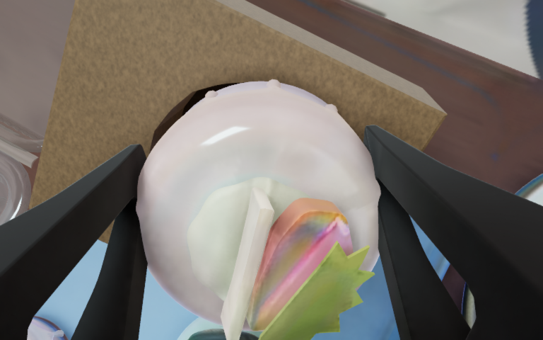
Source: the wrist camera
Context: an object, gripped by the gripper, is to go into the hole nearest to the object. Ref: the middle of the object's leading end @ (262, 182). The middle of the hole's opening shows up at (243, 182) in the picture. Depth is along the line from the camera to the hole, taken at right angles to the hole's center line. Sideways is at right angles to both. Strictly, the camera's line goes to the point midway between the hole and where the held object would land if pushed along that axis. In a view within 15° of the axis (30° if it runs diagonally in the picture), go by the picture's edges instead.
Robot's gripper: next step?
Tilt the object's rear end 6.2 degrees to the left and 5.2 degrees away from the viewer, pivoting on its leading end. Shift the object 5.8 mm to the left and 4.8 mm away from the viewer. Then push it straight in.
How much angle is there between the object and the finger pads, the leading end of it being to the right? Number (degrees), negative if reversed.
0.5
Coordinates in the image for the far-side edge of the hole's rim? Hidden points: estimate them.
(213, 258)
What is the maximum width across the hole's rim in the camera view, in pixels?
202 px
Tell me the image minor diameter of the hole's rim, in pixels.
178 px
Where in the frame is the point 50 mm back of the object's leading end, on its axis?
(258, 269)
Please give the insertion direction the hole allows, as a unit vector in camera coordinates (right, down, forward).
[0.13, -0.39, 0.91]
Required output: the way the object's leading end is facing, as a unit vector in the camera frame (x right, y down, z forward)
[-0.01, -0.35, 0.94]
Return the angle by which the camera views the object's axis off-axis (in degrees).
22.1 degrees
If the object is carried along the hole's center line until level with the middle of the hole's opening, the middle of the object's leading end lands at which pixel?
(264, 176)
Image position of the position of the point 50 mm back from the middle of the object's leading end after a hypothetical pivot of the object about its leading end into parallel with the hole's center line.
(228, 277)
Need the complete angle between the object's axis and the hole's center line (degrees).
8.1 degrees
